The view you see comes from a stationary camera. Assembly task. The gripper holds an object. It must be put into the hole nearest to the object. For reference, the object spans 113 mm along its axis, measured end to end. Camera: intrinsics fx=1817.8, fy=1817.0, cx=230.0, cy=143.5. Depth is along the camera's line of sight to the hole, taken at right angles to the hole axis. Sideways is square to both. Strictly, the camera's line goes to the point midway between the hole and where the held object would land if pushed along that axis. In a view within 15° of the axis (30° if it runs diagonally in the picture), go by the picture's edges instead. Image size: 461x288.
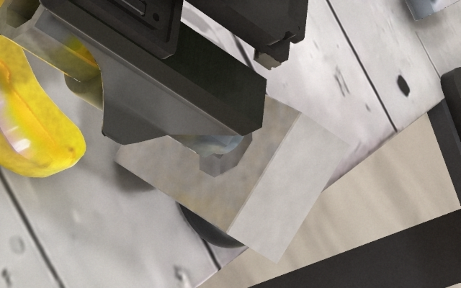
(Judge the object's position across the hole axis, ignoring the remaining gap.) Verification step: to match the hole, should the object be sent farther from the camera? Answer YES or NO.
YES
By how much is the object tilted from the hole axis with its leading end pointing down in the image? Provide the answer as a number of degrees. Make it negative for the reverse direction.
-1
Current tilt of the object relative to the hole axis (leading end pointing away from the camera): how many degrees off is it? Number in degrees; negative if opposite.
1
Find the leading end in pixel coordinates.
[229, 132]
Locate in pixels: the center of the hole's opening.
[225, 143]
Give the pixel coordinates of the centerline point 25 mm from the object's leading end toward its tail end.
[187, 105]
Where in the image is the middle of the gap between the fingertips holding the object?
[112, 60]
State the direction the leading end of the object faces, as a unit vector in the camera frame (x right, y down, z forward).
[0.69, 0.43, 0.58]
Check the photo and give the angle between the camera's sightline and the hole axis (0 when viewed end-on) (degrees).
55
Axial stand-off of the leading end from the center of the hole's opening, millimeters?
15.4 mm
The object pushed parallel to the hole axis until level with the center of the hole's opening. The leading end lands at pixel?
[254, 148]
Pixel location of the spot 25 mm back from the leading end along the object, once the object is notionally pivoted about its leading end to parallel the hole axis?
[187, 104]
